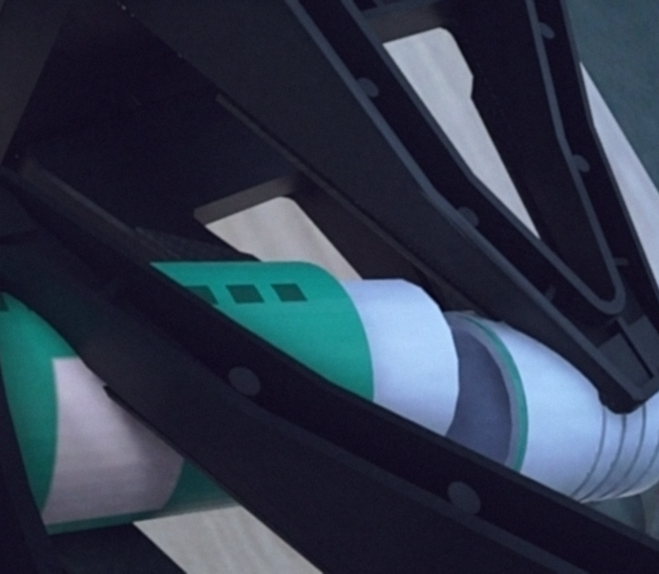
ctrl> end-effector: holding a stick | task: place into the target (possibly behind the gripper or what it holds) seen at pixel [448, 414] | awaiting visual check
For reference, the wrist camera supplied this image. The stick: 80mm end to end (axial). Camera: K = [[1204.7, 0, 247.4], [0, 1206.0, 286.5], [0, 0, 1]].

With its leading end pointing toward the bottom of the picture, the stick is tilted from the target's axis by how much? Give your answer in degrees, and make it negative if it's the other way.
-1
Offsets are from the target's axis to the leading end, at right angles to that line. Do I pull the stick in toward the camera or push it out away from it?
Push it out away from the camera, 9.2 mm.
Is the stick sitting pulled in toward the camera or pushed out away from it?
Pulled in toward the camera, 9.2 mm.
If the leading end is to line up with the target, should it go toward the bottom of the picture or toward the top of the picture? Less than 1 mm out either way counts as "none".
down
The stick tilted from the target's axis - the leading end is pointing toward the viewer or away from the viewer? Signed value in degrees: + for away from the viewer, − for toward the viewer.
+1
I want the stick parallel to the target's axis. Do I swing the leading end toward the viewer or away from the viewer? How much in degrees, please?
toward, 1 deg
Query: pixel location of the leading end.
(395, 371)
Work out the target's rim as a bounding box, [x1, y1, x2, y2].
[393, 326, 511, 503]
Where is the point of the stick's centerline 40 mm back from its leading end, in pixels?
(51, 397)
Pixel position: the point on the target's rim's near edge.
(511, 411)
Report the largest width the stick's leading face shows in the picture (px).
184 px
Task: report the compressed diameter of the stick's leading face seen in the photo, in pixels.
117 px
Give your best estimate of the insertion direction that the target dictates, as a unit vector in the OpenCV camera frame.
[0.85, -0.01, 0.53]
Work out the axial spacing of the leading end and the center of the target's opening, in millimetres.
15.1 mm
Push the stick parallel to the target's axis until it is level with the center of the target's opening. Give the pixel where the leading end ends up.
(498, 365)
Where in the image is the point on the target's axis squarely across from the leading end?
(348, 423)
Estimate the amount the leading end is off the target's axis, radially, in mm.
10.6 mm
